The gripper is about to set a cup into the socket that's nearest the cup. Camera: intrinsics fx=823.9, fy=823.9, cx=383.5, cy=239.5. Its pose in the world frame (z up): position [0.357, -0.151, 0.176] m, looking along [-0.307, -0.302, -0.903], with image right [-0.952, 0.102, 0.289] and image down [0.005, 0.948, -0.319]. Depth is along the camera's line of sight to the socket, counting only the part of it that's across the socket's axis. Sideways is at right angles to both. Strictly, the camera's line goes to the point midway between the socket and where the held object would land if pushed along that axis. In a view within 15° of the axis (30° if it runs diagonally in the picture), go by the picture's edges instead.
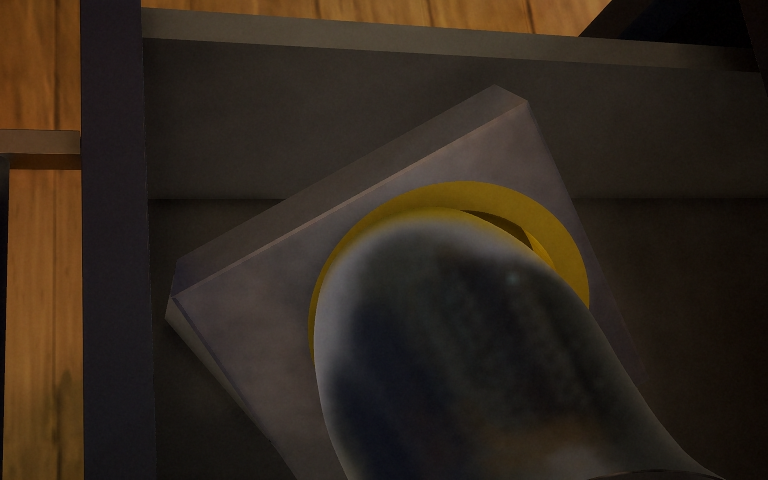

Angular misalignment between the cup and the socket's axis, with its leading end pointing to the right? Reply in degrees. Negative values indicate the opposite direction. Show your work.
Leading end at (424, 310)
50 mm back along its center line: (459, 375)
If it were straight, that would be at (461, 377)
The difference has a component of 0.9 px to the left
At about 3.29 px/mm, that's 0.9 / 3.29 = 0.3 mm
Its tail end leans asin(0.3 / 50) = 0° that way
Final answer: 0
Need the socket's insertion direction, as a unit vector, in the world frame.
[-0.12, -0.61, -0.78]
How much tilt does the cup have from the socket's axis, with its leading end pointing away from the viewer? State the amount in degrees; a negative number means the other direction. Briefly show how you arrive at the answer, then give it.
Leading end at (424, 310)
50 mm back along its center line: (459, 375)
If it were straight, that would be at (461, 377)
The difference has a component of 1.9 px toward the viewer
At about 2.82 px/mm, that's 1.9 / 2.82 = 0.7 mm
Its tail end leans asin(0.7 / 50) = 1° that way, so its leading end points away from the viewer
Final answer: 1
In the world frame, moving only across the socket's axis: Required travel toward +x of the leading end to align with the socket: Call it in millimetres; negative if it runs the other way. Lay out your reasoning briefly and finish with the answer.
Move to the right ≈ 6.8 mm, along [-0.82, -0.38, 0.42]
Move away from the viewer ≈ 10.7 mm, along [-0.56, 0.69, -0.46]
x: 6.8 × -0.82 + 10.7 × -0.56 = -11.6 mm
Final answer: -11.6
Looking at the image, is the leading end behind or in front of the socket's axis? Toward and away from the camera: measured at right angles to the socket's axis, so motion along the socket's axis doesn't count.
in front
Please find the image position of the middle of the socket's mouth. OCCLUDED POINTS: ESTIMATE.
(452, 321)
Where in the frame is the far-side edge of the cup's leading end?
(471, 390)
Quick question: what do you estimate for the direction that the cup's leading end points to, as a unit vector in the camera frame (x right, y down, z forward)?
[-0.17, -0.32, 0.93]
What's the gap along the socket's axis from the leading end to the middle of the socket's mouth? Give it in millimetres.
1.9 mm
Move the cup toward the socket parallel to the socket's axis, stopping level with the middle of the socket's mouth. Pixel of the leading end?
(423, 308)
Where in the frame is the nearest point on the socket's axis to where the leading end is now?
(453, 323)
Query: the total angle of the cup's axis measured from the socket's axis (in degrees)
1
